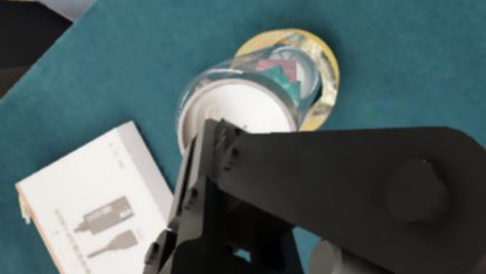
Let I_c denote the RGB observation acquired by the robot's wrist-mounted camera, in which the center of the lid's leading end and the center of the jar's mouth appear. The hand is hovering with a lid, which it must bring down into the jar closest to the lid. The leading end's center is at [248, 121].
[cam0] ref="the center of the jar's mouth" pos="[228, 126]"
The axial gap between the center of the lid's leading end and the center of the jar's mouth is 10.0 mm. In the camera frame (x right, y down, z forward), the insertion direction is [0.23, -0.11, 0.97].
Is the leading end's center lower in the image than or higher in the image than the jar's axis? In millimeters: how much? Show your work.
Leading end at [248, 121], jar at [228, 126]
Gap along the axis ≈ 10.0 mm
Pushed straight in, it lands at [254, 115]
Its miss has a component of 12.0 px up in the image
Scale that way ≈ 1.91 px/mm
Offset = 12.0 / 1.91 = 6.3 mm
Final answer: Higher, 6.3 mm
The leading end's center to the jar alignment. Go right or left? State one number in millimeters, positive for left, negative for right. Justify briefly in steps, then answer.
Leading end at [248, 121], jar at [228, 126]
Gap along the axis ≈ 10.0 mm
Pushed straight in, it lands at [254, 115]
Its miss has a component of 26.7 px right
Scale that way ≈ 1.88 px/mm
Offset = 26.7 / 1.88 = 14.2 mm
Final answer: 14.2
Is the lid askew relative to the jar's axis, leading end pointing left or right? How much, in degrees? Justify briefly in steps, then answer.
Leading end at [248, 121]
10 mm back along its center line: [243, 129]
If it were straight, that would be at [242, 128]
The difference has a component of 1.2 px right
At about 2.16 px/mm, that's 1.2 / 2.16 = 0.6 mm
Its rear end leans asin(0.6 / 10) = 3° that way, so its leading end points left
Final answer: Left, 3 degrees
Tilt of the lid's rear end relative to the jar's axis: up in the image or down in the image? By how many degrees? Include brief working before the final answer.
Leading end at [248, 121]
10 mm back along its center line: [243, 129]
If it were straight, that would be at [242, 128]
The difference has a component of 0.9 px down in the image
At about 2.19 px/mm, that's 0.9 / 2.19 = 0.4 mm
Its rear end leans asin(0.4 / 10) = 2° that way, so its leading end points up in the image
Final answer: Down, 2 degrees
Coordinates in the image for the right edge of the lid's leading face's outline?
[299, 124]
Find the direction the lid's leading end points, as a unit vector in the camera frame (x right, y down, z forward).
[0.17, -0.15, 0.97]
